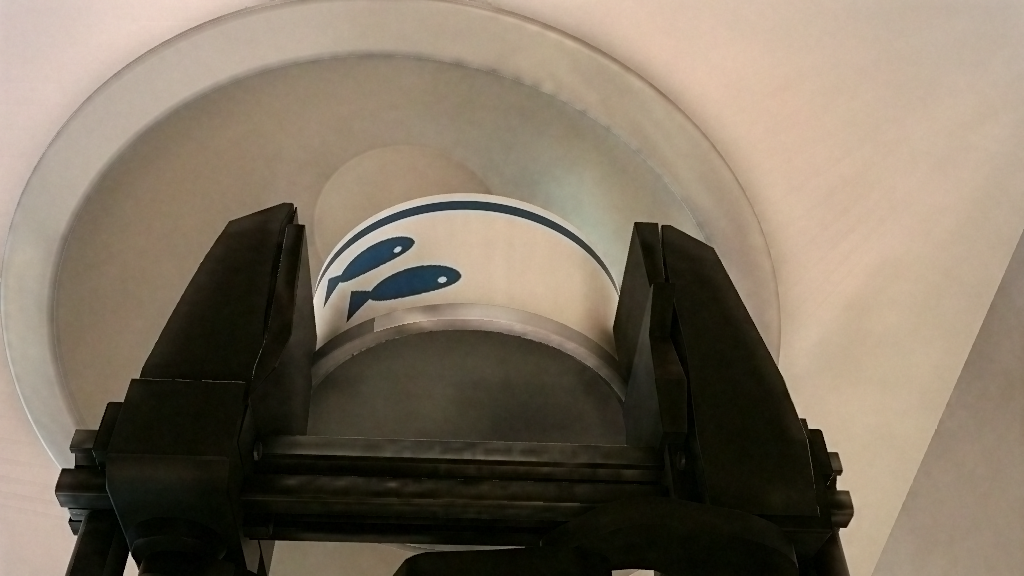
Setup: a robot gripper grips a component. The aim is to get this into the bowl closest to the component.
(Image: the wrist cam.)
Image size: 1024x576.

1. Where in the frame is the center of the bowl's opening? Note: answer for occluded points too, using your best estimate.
[396, 379]
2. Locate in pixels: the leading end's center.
[468, 319]
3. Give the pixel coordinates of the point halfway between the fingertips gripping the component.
[472, 267]
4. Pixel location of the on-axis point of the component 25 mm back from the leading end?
[465, 420]
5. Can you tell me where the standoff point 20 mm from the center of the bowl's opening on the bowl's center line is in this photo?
[388, 441]
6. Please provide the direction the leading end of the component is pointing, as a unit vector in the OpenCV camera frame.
[-0.01, -0.69, 0.72]
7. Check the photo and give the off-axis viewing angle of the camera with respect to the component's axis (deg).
46°
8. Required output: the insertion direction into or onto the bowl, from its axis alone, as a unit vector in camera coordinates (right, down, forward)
[-0.02, -0.53, 0.85]
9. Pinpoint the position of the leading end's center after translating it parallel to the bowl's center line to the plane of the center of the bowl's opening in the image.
[469, 296]
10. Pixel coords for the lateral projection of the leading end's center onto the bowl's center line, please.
[393, 404]
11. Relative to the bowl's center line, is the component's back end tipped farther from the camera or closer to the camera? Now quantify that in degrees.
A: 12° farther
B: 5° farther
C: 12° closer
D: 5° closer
A
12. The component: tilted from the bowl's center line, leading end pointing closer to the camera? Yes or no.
Yes
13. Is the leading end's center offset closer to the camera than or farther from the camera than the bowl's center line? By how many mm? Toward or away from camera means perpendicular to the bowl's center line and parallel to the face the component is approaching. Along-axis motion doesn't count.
Closer, 22 mm
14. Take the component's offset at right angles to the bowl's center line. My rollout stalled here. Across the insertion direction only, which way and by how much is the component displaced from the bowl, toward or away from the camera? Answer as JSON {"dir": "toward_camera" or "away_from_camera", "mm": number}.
{"dir": "toward_camera", "mm": 22}
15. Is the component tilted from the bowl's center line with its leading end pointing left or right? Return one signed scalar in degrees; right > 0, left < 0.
-1
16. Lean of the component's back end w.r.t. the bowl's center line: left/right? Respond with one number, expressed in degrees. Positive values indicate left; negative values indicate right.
-1
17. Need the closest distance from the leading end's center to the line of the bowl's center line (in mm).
26 mm
